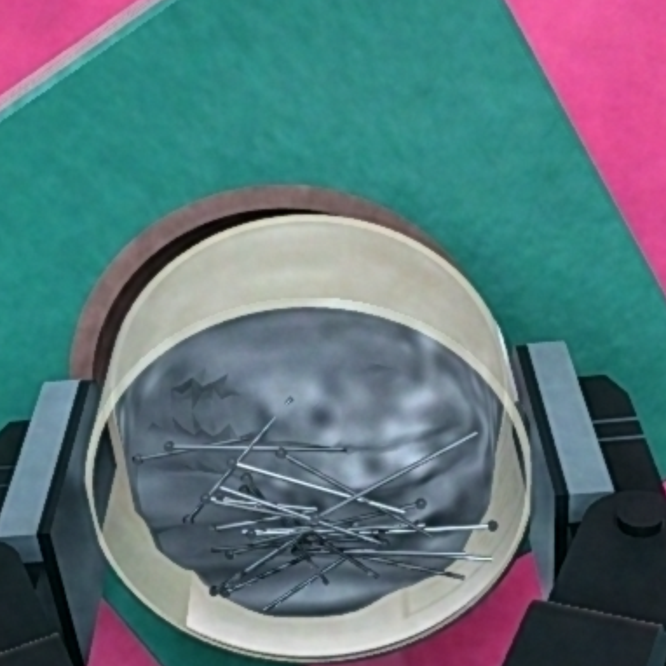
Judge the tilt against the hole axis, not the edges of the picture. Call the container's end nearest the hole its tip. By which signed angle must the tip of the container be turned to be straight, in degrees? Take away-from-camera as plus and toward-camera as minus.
+6°
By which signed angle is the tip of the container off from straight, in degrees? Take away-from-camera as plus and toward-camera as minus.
-6°
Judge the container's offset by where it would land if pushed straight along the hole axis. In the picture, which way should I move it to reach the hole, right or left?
left
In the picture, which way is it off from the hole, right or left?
right
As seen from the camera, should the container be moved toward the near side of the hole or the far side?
far
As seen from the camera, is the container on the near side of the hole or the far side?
near
